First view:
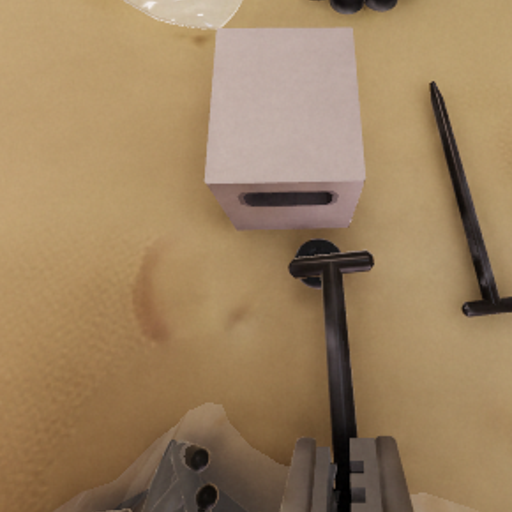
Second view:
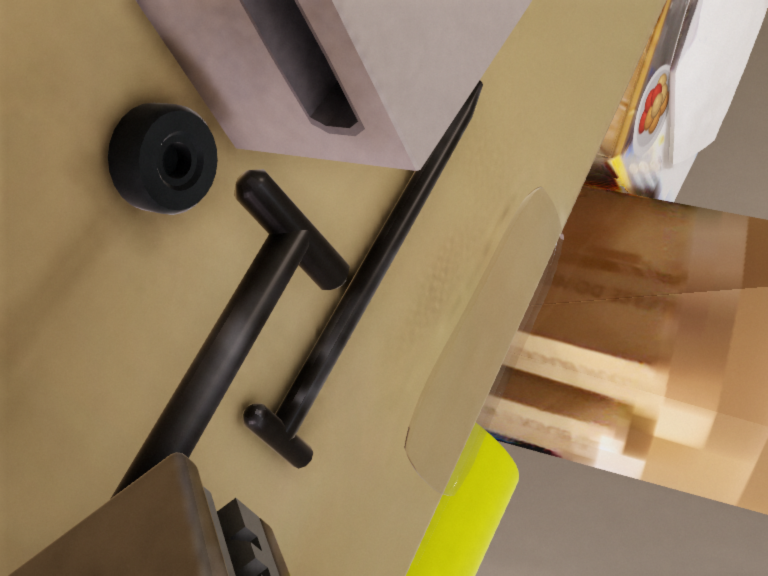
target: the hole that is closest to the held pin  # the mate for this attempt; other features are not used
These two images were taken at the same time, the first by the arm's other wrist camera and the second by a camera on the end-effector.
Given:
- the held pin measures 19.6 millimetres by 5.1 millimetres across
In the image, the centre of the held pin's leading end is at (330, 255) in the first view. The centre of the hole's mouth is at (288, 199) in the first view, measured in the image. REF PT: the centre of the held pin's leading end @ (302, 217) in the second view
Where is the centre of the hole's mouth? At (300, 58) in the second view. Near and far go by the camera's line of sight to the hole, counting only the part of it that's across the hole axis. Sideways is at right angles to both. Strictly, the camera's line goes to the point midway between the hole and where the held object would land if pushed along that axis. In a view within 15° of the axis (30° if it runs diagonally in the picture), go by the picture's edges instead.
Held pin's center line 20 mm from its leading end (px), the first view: (337, 344)
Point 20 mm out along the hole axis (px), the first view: (289, 272)
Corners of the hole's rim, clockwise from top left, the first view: (241, 193), (333, 191), (331, 204), (247, 206)
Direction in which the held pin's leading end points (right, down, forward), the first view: [-0.06, -0.92, 0.40]
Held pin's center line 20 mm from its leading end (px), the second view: (223, 352)
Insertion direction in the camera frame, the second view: [0.49, -0.77, 0.42]
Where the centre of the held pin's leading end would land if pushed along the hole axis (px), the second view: (372, 120)
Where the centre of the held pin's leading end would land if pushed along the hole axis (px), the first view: (327, 187)
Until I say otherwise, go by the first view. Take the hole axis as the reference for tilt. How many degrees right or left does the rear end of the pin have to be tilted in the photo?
2° left.
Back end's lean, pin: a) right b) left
a
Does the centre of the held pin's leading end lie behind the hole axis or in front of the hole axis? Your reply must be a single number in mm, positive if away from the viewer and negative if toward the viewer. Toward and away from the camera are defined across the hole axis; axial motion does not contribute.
-6.9
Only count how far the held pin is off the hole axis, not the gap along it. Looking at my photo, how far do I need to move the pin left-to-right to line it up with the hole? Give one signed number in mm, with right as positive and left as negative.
-10.0 mm
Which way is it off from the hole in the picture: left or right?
Right
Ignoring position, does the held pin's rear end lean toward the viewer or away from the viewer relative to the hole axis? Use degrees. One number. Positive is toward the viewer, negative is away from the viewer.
5
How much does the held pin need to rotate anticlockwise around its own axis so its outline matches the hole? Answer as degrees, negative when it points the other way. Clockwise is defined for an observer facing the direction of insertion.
-10
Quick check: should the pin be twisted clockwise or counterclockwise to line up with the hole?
clockwise
